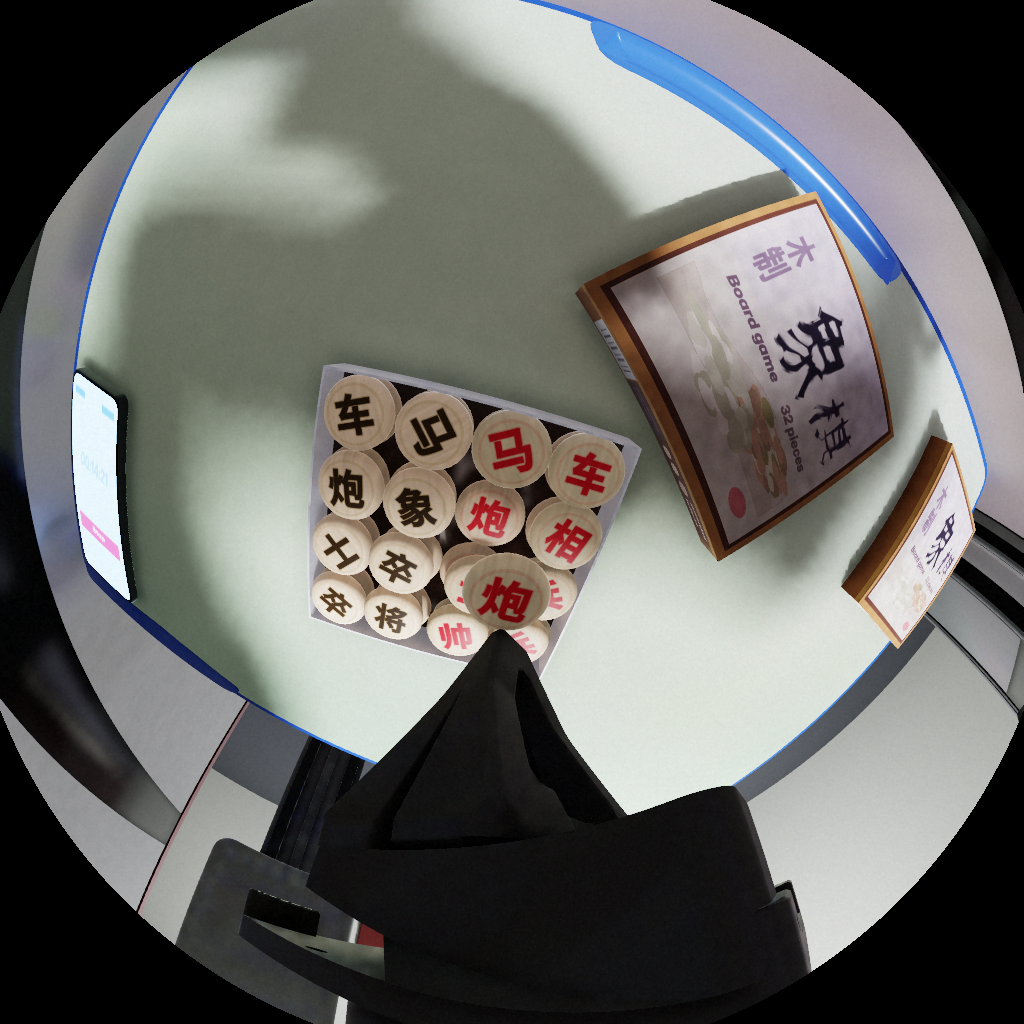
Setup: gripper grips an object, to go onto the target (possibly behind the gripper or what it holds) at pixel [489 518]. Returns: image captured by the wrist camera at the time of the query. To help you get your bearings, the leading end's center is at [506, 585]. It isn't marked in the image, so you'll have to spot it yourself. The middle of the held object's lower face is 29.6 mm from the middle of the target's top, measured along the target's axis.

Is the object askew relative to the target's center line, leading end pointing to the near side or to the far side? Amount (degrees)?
far side, 0.1 degrees

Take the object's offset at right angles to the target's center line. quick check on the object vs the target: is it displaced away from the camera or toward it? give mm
away from the camera, 8.9 mm

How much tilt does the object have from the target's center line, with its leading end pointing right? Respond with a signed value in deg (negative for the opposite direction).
-0.1
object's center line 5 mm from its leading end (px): [506, 594]
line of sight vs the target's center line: 24.5 degrees
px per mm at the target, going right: 2.7
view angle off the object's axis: 34.3 degrees
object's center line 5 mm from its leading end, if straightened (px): [506, 594]
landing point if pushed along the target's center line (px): [509, 541]
